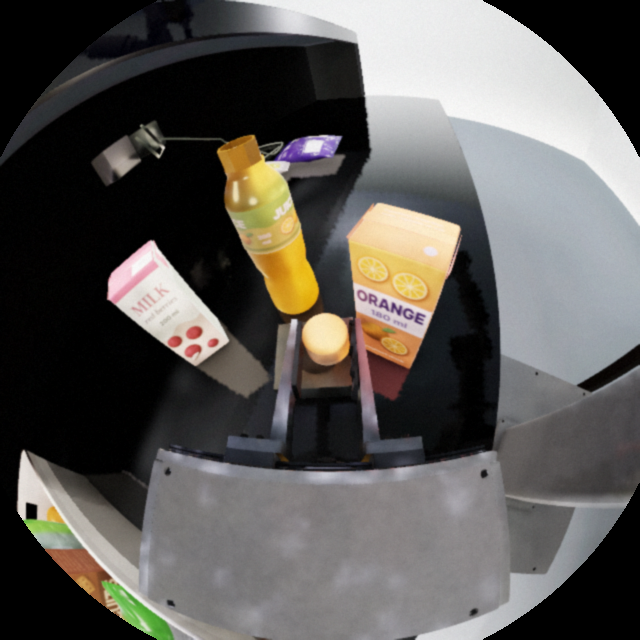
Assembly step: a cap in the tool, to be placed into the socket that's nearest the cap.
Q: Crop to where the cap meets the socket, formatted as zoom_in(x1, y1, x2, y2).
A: zoom_in(290, 310, 410, 430)
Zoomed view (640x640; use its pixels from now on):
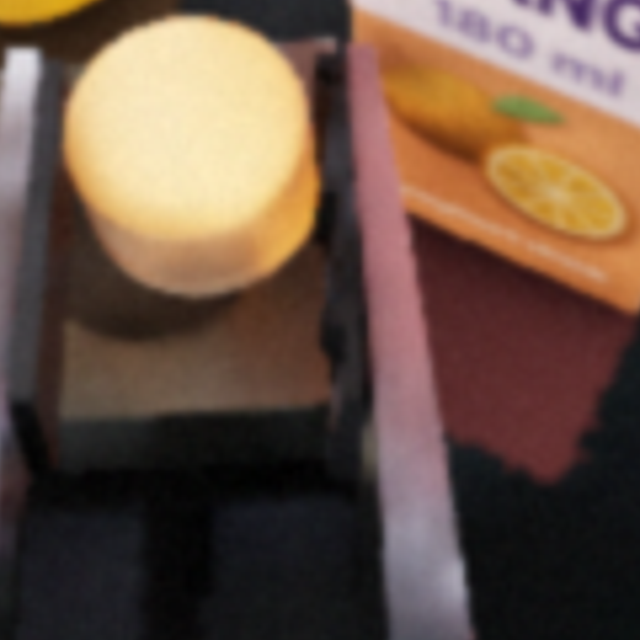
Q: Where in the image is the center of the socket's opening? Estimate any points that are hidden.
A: (145, 228)
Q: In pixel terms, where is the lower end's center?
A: (203, 183)
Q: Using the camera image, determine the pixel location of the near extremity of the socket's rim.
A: (184, 333)
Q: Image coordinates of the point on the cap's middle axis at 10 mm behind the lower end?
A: (192, 152)
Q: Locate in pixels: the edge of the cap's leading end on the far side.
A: (164, 87)
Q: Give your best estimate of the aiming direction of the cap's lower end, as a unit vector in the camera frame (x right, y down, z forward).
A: [0.16, 0.47, 0.87]
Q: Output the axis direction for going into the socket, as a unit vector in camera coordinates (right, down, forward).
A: [0.17, 0.52, 0.84]
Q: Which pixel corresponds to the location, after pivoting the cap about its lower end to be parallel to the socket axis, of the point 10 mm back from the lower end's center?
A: (191, 148)
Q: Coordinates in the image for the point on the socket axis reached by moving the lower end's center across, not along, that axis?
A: (128, 190)
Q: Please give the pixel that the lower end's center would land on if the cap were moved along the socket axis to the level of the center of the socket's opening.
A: (215, 222)
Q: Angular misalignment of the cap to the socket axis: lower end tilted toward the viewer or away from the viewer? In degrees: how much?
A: 3° away
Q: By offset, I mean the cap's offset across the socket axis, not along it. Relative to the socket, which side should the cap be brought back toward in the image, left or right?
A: Left
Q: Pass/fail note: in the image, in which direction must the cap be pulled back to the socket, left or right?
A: Left
